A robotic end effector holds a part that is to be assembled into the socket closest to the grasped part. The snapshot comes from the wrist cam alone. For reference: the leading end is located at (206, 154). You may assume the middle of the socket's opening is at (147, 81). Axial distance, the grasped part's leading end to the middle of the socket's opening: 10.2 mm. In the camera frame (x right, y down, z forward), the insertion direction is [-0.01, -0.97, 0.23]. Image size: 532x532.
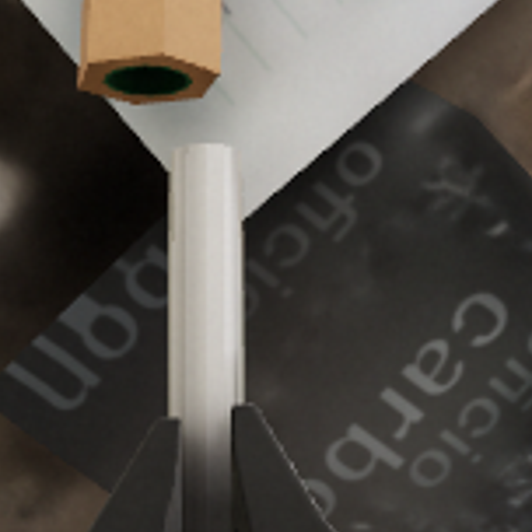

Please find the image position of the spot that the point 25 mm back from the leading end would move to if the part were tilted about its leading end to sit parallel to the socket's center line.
(207, 331)
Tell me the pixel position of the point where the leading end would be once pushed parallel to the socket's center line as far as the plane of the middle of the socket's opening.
(206, 86)
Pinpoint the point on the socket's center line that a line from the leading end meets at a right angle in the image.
(146, 150)
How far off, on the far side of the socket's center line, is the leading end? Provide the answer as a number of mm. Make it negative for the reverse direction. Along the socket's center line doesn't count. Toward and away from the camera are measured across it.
1.9
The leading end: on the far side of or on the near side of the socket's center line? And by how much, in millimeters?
1.9 mm to the far side
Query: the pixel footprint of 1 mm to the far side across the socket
2.5
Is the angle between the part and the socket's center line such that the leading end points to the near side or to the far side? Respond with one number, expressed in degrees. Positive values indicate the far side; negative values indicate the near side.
0.4
